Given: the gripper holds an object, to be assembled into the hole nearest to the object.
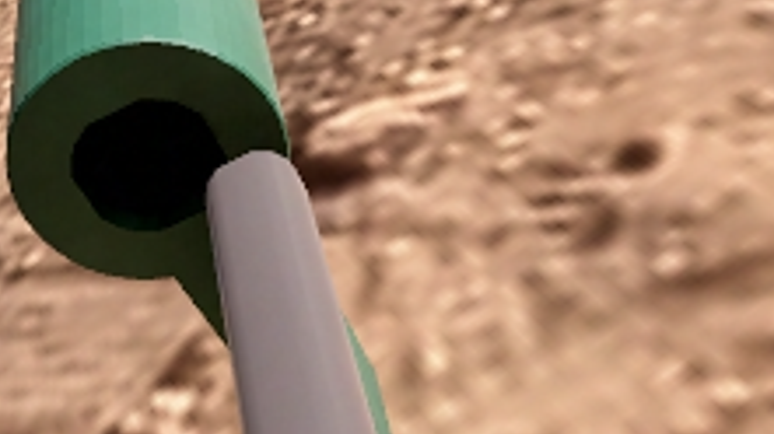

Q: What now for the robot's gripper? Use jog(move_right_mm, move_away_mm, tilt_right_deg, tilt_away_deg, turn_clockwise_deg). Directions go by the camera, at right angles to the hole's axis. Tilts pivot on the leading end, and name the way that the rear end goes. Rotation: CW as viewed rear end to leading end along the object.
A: jog(-10.2, 1.0, -1, 5, 0)

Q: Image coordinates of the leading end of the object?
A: (256, 196)

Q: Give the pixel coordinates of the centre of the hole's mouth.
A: (150, 167)

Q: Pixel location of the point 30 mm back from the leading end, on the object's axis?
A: (295, 372)

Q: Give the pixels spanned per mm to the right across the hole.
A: 9.7

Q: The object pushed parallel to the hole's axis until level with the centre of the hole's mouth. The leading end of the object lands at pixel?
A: (247, 148)

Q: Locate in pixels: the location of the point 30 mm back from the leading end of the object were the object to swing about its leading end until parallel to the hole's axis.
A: (292, 396)
